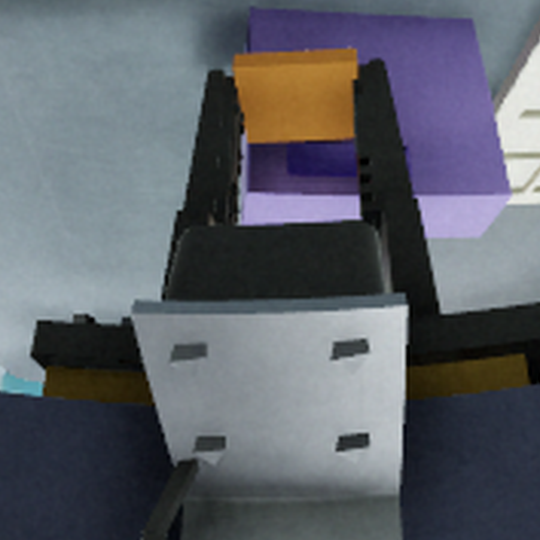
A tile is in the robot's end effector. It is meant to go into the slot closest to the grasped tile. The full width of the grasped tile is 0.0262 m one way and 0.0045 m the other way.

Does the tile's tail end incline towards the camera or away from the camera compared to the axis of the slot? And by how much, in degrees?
Away, 3 degrees
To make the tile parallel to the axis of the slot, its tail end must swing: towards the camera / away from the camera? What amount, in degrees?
Towards, 3 degrees
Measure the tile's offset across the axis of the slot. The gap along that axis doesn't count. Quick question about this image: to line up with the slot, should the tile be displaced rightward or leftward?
It should be displaced rightward.
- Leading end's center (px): (303, 133)
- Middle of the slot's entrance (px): (350, 160)
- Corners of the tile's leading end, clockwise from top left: (248, 128), (358, 123), (359, 138), (247, 143)
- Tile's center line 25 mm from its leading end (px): (295, 62)
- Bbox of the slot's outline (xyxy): [286, 142, 413, 177]
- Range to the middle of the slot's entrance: 18.1 cm
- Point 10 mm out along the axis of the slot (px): (357, 139)
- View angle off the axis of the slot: 32 degrees
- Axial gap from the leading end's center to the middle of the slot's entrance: 8.5 mm
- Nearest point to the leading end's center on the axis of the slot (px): (356, 142)
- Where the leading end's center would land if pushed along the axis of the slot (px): (298, 151)
